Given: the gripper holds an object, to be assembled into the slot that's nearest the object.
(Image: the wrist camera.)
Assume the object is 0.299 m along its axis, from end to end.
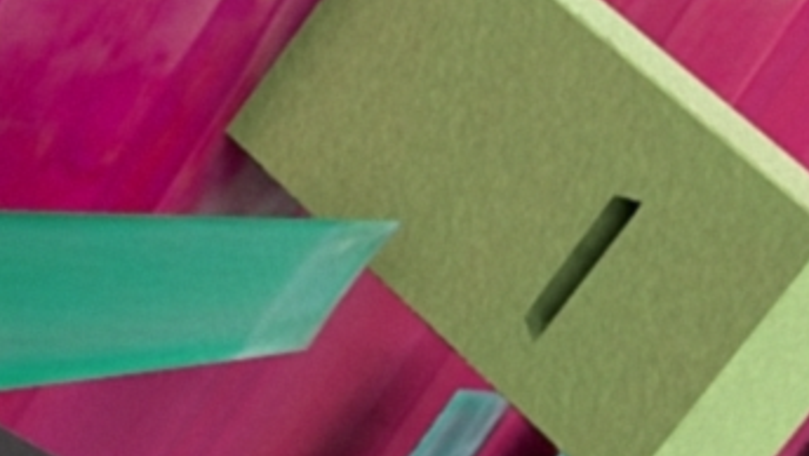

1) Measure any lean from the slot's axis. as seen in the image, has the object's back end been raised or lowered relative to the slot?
it's been lowered.

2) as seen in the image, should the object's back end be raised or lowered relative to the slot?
it should be raised.

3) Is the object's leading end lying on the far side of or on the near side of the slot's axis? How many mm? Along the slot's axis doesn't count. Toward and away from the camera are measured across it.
far side, 13 mm

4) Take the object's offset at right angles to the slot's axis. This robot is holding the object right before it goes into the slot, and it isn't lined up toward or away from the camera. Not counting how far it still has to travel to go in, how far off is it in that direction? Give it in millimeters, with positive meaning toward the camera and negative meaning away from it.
-13 mm

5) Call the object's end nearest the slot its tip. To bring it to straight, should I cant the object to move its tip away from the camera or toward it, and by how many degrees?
Tip toward the camera, 14°

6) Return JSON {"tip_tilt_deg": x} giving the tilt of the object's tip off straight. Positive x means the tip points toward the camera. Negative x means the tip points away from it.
{"tip_tilt_deg": -14}

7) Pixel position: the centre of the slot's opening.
(578, 264)

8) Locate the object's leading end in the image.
(353, 284)

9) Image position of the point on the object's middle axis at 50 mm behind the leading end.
(155, 292)

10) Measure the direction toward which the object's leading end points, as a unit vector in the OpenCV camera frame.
[0.28, 0.01, 0.96]

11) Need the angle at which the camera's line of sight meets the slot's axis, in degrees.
26°

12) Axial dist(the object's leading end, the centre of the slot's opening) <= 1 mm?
no

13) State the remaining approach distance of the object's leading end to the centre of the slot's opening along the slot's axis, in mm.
18 mm

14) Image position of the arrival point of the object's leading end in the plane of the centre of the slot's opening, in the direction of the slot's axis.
(442, 306)
